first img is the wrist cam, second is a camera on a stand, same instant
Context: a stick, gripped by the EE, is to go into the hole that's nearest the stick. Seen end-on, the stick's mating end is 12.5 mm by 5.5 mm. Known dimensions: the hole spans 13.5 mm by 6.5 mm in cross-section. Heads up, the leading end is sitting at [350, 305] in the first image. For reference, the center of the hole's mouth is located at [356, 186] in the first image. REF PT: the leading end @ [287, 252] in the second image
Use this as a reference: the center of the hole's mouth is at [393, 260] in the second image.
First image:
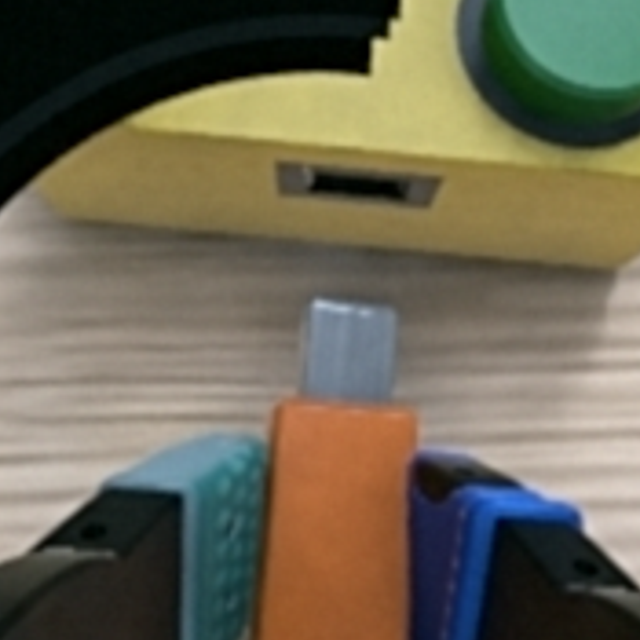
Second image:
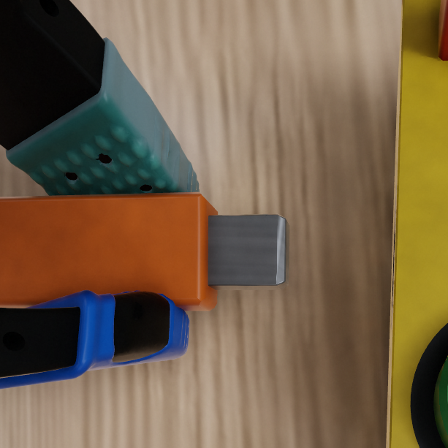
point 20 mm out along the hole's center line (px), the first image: [345, 317]
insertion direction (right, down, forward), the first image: [0.08, -0.98, 0.17]
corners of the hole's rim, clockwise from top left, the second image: [395, 212], [393, 292], [392, 305], [394, 231]
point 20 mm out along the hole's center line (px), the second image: [286, 260]
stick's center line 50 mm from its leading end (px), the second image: [29, 255]
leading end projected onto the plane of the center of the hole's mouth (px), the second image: [394, 252]
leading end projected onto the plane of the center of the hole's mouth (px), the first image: [360, 175]

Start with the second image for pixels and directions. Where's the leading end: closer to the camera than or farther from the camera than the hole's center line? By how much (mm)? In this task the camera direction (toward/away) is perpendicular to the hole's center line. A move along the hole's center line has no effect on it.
closer, 4.3 mm

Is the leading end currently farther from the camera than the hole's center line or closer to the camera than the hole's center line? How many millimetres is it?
closer, 4.3 mm

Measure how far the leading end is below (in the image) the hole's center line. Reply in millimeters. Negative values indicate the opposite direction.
-1.4

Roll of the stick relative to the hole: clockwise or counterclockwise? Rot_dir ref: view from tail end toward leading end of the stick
clockwise

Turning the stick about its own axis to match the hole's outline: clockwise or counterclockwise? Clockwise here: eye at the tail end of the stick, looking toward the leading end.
counterclockwise

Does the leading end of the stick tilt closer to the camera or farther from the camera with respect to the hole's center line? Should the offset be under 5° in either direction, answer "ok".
ok

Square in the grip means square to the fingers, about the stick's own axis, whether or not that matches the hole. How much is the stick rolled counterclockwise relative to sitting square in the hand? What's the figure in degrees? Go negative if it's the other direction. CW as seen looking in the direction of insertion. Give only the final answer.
-11

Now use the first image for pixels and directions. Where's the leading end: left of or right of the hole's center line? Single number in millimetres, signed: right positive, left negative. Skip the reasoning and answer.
0.5

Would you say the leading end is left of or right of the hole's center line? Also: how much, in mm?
right, 0.5 mm
